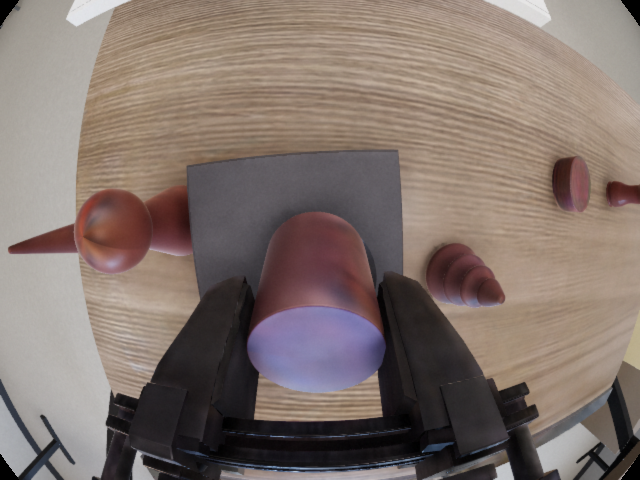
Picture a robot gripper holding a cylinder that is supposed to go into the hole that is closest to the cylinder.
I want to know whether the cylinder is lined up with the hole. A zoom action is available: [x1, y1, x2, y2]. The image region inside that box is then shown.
[210, 70, 490, 350]
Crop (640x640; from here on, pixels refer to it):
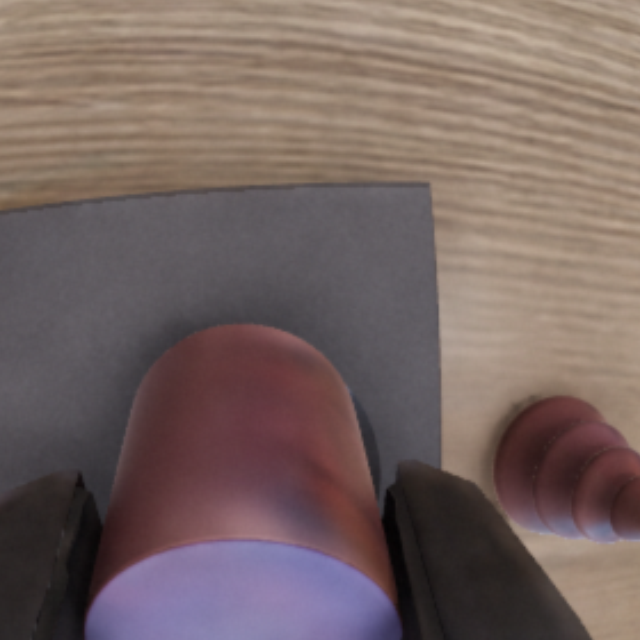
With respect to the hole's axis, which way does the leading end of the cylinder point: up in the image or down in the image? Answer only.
up
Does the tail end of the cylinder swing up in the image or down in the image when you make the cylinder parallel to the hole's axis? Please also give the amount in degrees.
up, 26 degrees
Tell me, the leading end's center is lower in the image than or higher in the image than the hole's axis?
higher
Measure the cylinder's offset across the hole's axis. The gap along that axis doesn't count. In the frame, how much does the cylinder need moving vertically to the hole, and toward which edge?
10.4 mm, toward the bottom edge
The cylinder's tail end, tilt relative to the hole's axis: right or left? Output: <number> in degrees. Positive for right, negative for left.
-1
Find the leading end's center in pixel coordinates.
[243, 439]
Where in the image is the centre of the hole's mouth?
[272, 481]
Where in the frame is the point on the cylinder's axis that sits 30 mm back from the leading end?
[241, 590]
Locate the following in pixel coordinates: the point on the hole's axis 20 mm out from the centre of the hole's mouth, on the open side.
[281, 518]
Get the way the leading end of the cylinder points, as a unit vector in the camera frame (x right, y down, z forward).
[0.00, -0.54, 0.84]
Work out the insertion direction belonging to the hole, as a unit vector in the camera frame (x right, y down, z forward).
[-0.03, -0.13, 0.99]
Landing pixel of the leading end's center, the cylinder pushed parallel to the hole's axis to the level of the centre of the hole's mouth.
[242, 425]
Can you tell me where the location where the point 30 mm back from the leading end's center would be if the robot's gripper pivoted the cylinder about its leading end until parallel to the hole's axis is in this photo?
[248, 496]
